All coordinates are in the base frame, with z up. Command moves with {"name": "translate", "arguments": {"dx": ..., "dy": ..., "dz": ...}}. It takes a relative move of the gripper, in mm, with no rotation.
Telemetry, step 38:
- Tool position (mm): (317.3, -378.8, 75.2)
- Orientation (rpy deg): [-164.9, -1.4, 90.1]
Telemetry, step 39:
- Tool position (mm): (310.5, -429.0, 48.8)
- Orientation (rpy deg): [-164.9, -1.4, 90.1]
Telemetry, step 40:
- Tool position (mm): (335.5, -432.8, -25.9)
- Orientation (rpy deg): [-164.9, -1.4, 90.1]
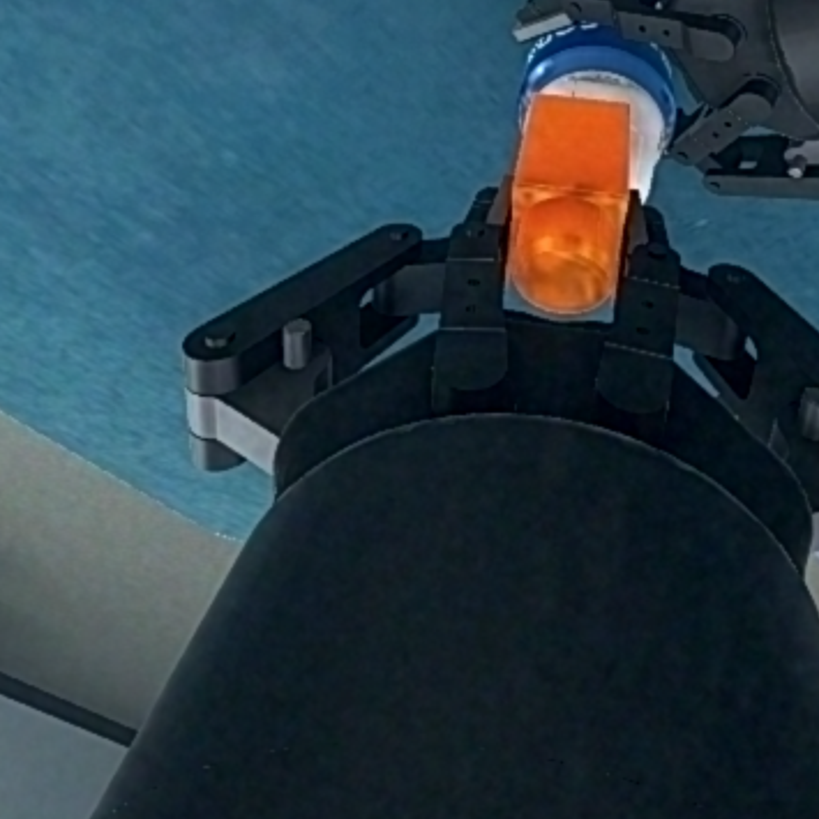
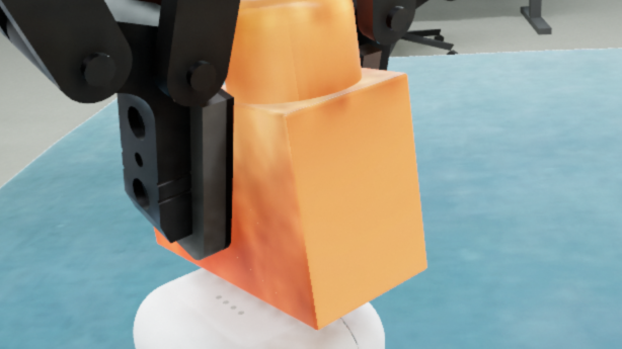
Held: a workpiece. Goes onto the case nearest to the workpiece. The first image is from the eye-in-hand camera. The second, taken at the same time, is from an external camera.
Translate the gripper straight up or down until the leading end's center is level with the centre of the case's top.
{"name": "translate", "arguments": {"dx": 0.0, "dy": 0.0, "dz": -9.4}}
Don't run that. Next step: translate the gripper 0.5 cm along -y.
{"name": "translate", "arguments": {"dx": 0.0, "dy": -5.0, "dz": 0.0}}
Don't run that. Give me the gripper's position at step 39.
(310.5, -429.0, 48.8)
